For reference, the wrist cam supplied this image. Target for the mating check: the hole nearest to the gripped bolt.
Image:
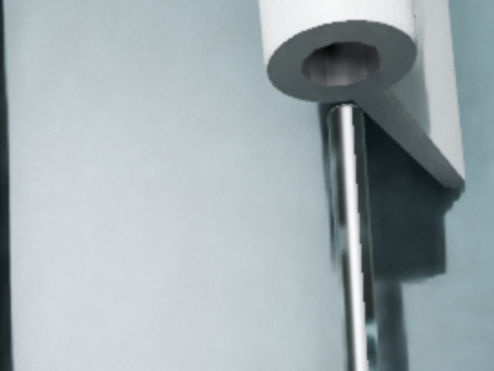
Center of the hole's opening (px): (341, 64)
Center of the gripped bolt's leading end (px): (345, 110)
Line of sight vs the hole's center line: 62°
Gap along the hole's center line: 4.0 mm
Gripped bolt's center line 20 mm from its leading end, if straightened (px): (360, 272)
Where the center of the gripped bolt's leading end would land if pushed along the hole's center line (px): (342, 78)
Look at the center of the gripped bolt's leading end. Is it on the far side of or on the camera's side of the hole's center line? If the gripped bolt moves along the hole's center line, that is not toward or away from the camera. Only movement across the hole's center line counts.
Far side
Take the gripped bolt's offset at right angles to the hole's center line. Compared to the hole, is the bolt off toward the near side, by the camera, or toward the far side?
Toward the far side, 3.2 mm.
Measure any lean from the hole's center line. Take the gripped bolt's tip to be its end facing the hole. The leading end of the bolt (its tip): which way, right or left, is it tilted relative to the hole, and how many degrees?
Right, 2°
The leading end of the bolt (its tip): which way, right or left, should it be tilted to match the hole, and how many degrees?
Left, 2°
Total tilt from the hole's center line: 2°
